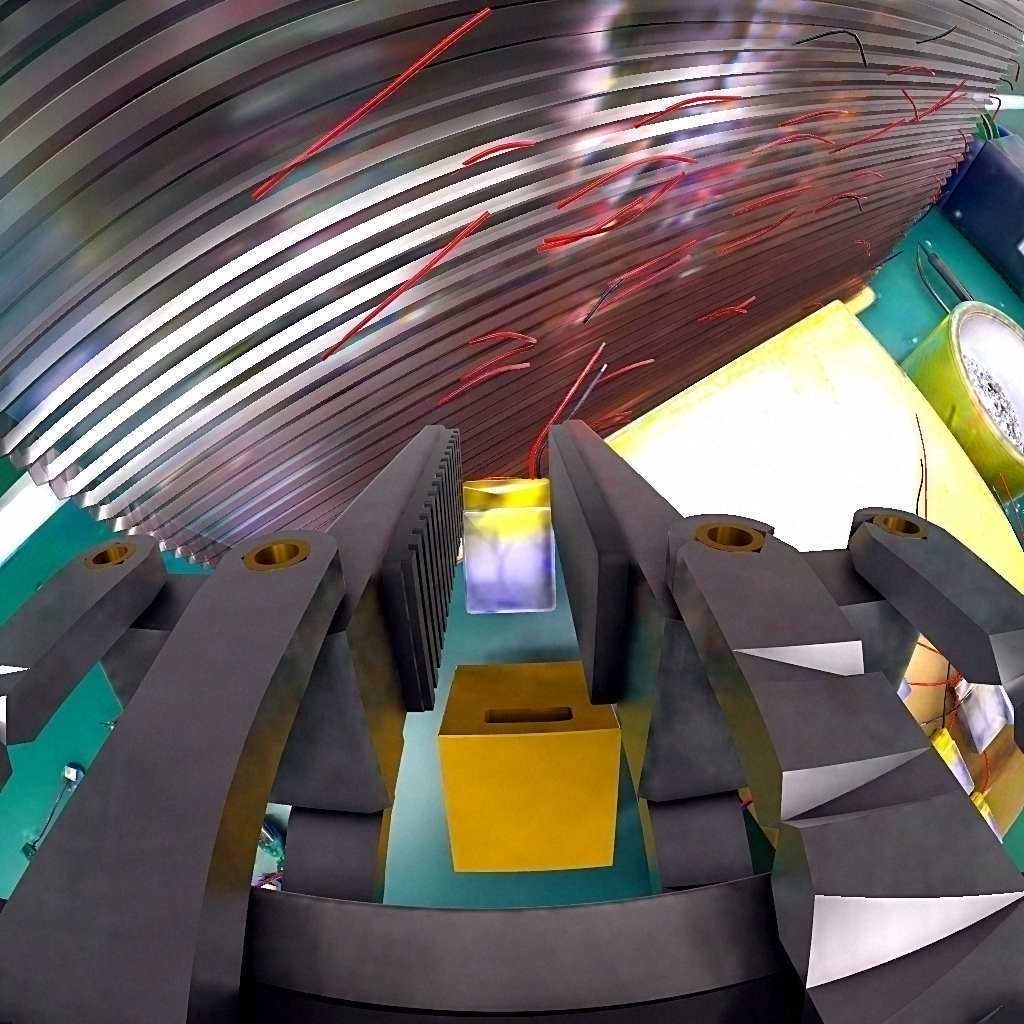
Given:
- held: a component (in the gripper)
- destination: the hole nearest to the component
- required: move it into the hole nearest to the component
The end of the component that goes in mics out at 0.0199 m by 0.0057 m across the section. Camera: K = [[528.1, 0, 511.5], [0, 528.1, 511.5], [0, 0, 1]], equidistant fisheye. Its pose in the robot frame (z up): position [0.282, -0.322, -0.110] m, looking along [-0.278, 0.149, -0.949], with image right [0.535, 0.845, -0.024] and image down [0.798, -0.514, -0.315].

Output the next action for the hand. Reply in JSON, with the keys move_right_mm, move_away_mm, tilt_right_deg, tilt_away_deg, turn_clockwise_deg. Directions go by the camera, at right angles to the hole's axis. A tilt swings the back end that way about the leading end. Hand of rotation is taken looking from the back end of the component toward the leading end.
{"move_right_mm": 3.1, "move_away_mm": 1.7, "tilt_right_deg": 0, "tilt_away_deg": 0, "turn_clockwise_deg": -1}

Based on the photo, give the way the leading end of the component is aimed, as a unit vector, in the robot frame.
[0.78, -0.46, -0.42]

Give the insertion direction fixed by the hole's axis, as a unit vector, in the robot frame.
[0.78, -0.46, -0.43]

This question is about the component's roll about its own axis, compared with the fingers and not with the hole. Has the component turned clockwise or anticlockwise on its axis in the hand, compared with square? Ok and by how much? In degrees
2° clockwise

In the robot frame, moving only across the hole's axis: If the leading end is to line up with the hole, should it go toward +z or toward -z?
-z

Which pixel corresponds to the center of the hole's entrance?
[528, 715]

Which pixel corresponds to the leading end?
[511, 610]

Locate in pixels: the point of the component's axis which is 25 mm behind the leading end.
[506, 498]

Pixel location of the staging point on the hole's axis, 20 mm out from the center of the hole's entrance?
[525, 640]

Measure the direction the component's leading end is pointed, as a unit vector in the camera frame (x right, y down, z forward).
[0.04, 0.99, 0.11]

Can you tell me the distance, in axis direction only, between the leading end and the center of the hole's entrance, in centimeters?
2.81

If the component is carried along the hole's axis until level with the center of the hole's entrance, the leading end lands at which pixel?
[515, 719]

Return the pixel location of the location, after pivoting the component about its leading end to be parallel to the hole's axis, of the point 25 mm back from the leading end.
[506, 498]
